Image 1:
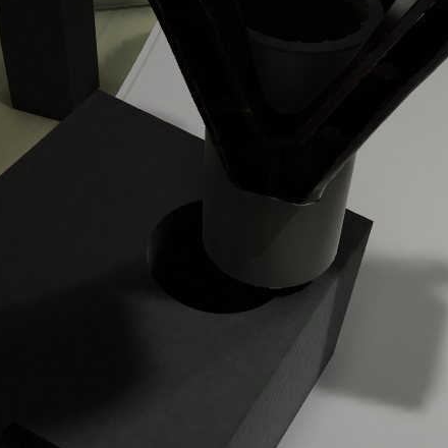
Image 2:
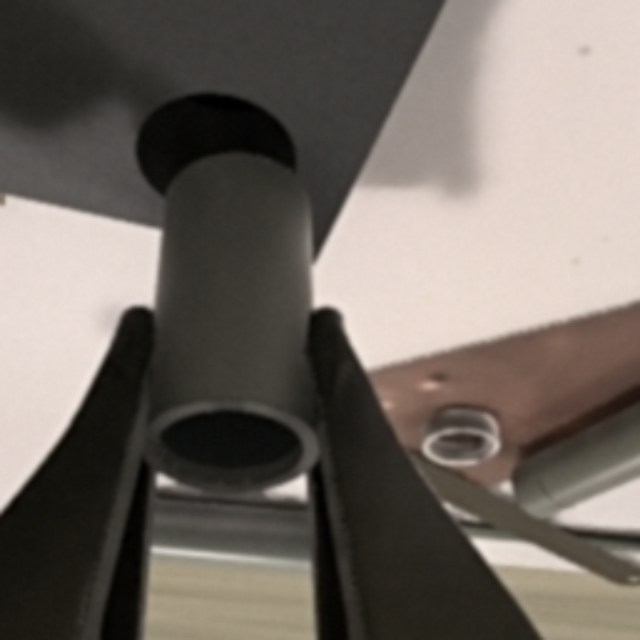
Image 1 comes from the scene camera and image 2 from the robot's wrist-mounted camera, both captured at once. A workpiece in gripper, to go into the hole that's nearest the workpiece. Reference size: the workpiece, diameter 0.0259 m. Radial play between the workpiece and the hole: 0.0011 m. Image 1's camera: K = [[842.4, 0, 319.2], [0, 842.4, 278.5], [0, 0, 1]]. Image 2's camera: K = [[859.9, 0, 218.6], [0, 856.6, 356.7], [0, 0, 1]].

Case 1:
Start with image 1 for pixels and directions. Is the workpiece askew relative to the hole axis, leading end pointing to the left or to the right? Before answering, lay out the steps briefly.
Leading end at [270, 238]
50 mm back along its center line: [297, 2]
If it were straight, that would be at [306, 17]
The difference has a component of 9.8 px to the left
At about 6.85 px/mm, that's 9.8 / 6.85 = 1.4 mm
Its rear end leans asin(1.4 / 50) = 2° that way, so its leading end points to the right
Answer: Right
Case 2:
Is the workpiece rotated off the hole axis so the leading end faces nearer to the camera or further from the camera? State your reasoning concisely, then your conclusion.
If it were straight, the workpiece would be seen about 40° from end-on
It's seen about 44° from end-on
Its rear end leans 44 - 40 = 4° further from the camera, so its leading end points nearer to the camera
Answer: Nearer
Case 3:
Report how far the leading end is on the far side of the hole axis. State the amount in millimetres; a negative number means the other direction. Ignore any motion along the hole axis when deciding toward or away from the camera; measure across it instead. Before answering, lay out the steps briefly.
Image 1: leading end at [270, 238], hole at [221, 253]
Image 2: leading end at [236, 209], hole at [215, 159]
Let g be the gap along the axis, d the offset away from image 1's camera, and s the offset to the right in image 1
s ≈ 8.9 mm
In image 1 it looks 3.8 mm out along the axis: 0.63 g + 0.78 d - 0.03 s = 3.8
In image 2 it looks 8.1 mm out along the axis: 0.68 g - 0.23 d + 0.7 s = 8.1
Solving: g = 3.5 mm, d = 2.4 mm
Answer: 2.4
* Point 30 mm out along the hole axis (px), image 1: [232, 139]
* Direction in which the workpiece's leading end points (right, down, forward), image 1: [-0.12, 0.66, 0.74]
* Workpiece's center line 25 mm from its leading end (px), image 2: [233, 316]
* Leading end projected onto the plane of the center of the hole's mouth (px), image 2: [238, 195]
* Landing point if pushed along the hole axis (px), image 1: [268, 249]
